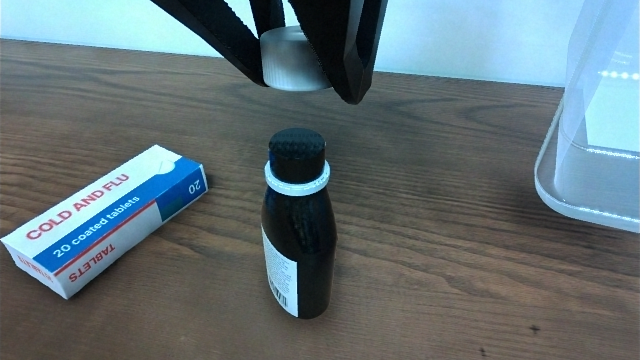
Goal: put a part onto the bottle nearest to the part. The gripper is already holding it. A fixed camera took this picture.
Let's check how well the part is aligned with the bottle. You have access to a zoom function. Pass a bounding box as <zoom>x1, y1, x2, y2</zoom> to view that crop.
<zoom>210, 10, 410, 210</zoom>
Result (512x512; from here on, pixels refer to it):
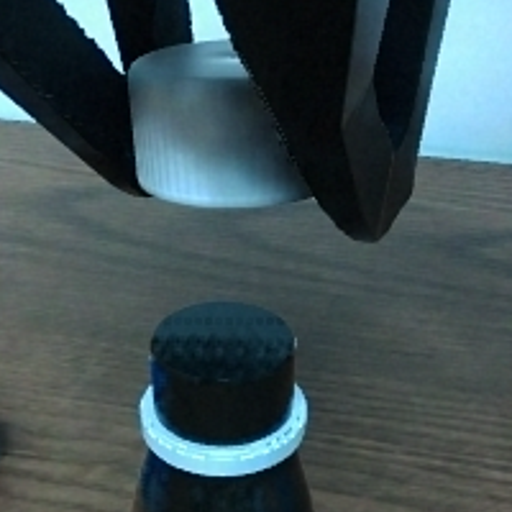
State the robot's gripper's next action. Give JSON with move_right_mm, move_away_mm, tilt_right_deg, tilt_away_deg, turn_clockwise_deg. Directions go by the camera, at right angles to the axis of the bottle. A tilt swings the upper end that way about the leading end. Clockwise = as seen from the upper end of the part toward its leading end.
{"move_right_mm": -3.4, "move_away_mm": 4.9, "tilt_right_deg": 3, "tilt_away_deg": -6, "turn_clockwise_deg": 0}
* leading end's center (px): (244, 172)
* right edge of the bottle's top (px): (297, 338)
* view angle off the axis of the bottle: 57 degrees
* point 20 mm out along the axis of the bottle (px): (221, 229)
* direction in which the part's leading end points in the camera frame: [0.03, 0.83, 0.55]
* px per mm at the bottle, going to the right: 5.9
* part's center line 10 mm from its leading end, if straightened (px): (245, 102)
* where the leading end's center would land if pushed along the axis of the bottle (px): (243, 354)
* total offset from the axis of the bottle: 6.0 mm
